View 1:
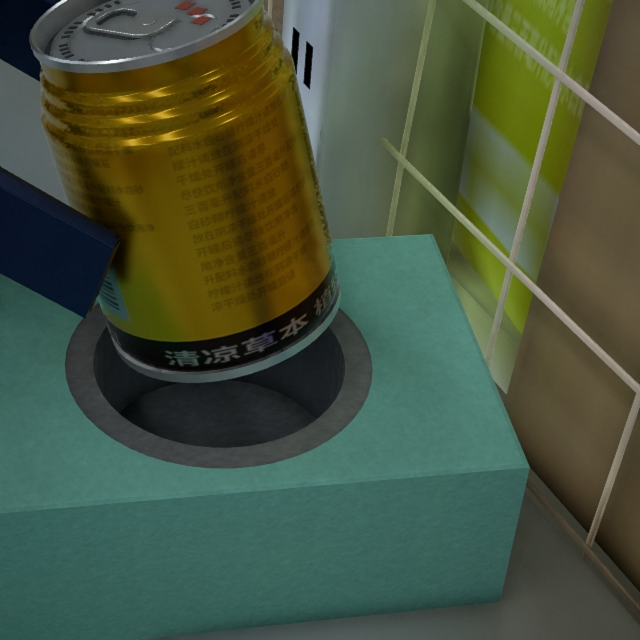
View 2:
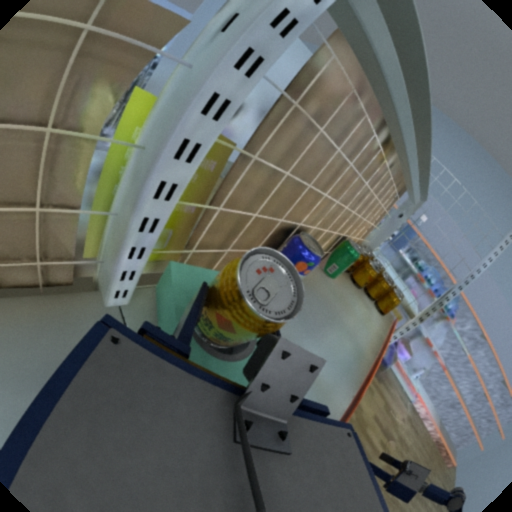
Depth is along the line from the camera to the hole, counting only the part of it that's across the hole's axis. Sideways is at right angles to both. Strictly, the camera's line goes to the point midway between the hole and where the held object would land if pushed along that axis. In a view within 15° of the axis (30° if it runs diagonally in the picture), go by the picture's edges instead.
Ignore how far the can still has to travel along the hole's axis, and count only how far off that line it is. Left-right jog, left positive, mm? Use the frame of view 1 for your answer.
1.4 mm
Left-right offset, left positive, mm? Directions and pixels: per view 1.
-1.4 mm
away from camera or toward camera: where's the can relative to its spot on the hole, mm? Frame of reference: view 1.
away from camera, 9.2 mm
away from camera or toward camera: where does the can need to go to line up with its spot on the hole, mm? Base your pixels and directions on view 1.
toward camera, 9.2 mm
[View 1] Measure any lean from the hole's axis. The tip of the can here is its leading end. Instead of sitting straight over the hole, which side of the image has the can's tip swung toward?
Right
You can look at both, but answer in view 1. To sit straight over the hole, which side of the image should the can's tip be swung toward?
Left
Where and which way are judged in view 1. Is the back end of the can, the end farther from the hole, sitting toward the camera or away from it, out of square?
Away from it
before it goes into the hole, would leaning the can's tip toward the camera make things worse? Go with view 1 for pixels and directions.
yes
